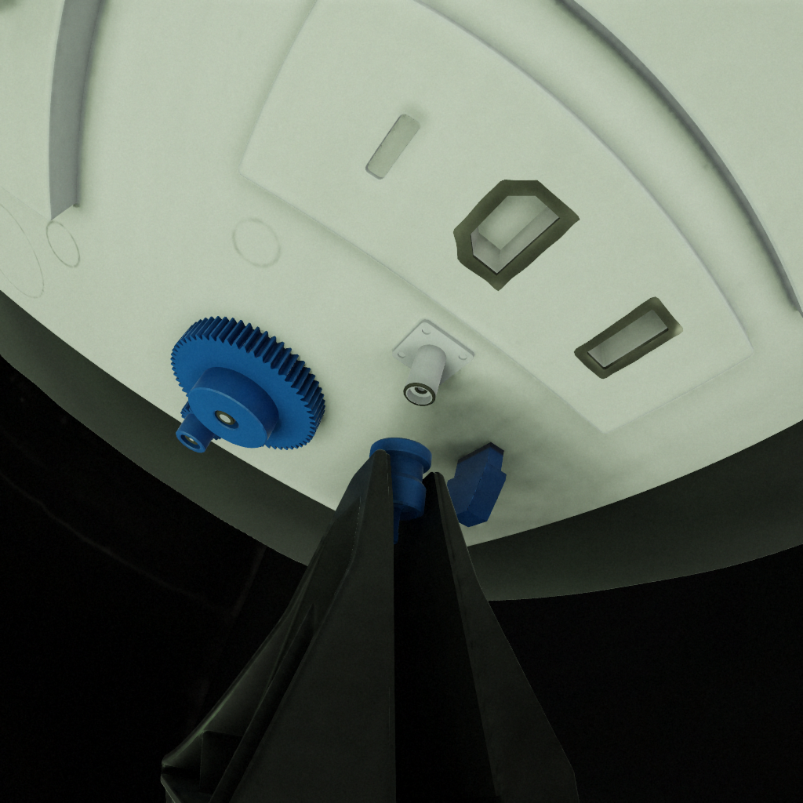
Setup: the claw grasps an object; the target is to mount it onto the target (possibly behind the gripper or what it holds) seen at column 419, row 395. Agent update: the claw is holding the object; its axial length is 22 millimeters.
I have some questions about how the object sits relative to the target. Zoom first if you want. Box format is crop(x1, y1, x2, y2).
crop(330, 340, 540, 550)
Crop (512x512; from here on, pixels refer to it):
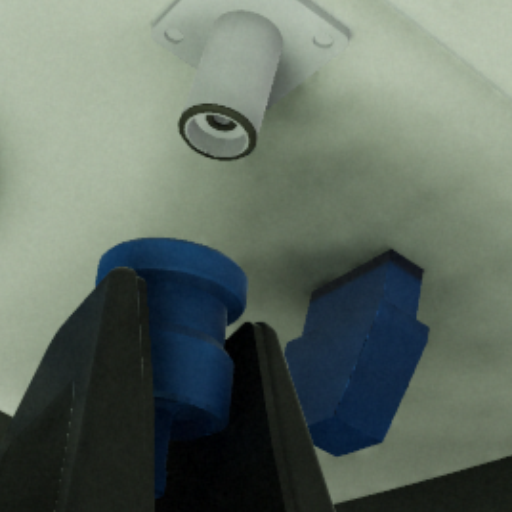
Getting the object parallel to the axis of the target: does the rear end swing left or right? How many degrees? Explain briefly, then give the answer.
Leading end at (173, 271)
10 mm back along its center line: (160, 366)
If it were straight, that would be at (145, 359)
The difference has a component of 15.9 px right
At about 10.76 px/mm, that's 15.9 / 10.76 = 1.5 mm
Its rear end leans asin(1.5 / 10) = 9° that way, so its leading end points left
Final answer: Left, 9°
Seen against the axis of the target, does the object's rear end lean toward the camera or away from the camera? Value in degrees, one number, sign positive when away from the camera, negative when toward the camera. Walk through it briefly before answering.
If it were straight, the object would be seen about 59° from end-on
It's seen about 64° from end-on
Its rear end leans 64 - 59 = 5° away from the camera, so its leading end points toward the camera
Final answer: 5
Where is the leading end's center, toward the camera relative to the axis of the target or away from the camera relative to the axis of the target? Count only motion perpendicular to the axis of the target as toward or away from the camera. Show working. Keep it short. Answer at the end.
Leading end at (173, 271), target at (216, 135)
Gap along the axis ≈ 14.8 mm
Pushed straight on, it lands at (209, 157)
Its miss has a component of 22.6 px away from the camera
Scale that way ≈ 5.98 px/mm
Offset = 22.6 / 5.98 = 3.8 mm
Final answer: Away
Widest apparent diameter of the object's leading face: 150 px
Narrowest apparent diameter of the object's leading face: 67 px
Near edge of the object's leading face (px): (185, 237)
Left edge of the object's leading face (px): (99, 258)
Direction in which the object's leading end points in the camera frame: [0.13, -0.83, 0.55]
